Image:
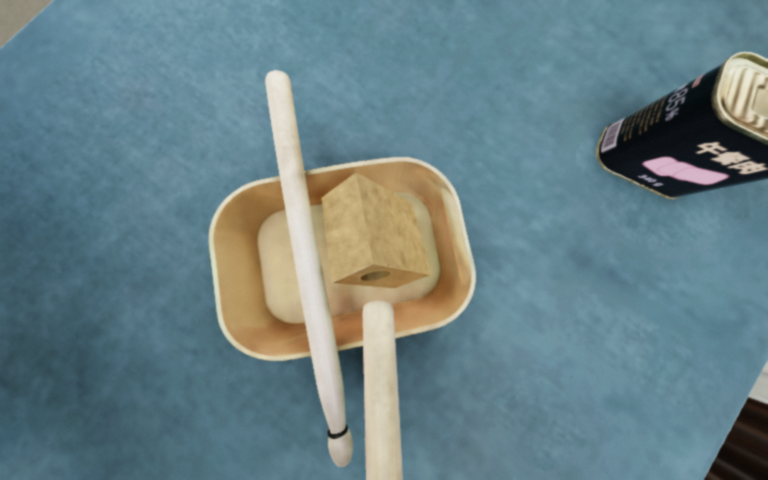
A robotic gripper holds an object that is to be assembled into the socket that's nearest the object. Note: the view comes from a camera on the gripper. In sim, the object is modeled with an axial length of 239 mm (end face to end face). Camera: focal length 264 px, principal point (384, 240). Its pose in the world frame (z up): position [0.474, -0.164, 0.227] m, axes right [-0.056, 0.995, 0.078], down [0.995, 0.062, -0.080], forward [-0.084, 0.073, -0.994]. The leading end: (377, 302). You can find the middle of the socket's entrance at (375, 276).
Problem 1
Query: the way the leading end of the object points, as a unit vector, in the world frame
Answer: [-0.94, -0.07, -0.32]
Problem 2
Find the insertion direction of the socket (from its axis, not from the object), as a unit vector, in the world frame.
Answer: [-0.92, -0.22, -0.33]
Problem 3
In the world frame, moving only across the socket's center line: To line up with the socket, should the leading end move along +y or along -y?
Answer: +y
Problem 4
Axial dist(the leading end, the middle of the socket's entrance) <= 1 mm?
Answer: No
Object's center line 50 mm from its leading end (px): (381, 418)
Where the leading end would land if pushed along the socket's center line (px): (372, 271)
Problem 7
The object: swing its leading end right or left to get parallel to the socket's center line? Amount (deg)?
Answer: Left, 9°
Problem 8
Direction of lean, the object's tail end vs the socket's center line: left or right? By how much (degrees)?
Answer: Left, 9°
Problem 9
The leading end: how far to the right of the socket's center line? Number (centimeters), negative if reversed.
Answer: -0.2
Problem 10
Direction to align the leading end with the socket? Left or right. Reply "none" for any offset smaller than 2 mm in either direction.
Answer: none
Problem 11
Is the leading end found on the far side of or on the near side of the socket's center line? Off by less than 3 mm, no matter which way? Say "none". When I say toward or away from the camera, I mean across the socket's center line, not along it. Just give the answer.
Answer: Near side
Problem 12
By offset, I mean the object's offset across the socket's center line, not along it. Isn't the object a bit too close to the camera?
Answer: Yes
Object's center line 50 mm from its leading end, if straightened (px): (398, 416)
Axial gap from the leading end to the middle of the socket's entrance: 1.6 cm
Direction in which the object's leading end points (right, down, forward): [-0.04, -0.92, 0.39]
